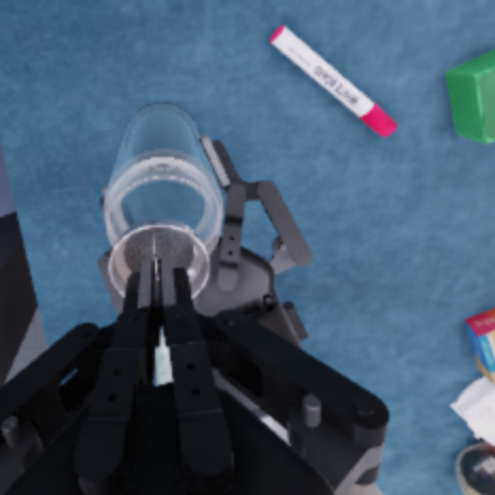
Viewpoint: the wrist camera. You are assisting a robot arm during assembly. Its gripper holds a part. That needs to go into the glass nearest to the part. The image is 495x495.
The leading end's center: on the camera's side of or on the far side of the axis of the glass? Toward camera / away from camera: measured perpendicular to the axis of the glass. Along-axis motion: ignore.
far side

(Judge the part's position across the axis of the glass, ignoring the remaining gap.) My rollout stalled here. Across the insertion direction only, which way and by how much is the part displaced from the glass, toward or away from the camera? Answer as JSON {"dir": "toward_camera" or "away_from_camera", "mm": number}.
{"dir": "away_from_camera", "mm": 12.0}

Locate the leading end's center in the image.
(158, 253)

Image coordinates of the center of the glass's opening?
(163, 228)

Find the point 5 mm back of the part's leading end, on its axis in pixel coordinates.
(159, 258)

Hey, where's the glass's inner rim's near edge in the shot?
(162, 180)

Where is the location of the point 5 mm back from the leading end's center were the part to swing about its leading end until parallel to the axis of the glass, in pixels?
(158, 258)

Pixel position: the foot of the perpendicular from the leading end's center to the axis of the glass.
(163, 233)

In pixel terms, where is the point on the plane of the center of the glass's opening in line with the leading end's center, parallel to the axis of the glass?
(158, 248)
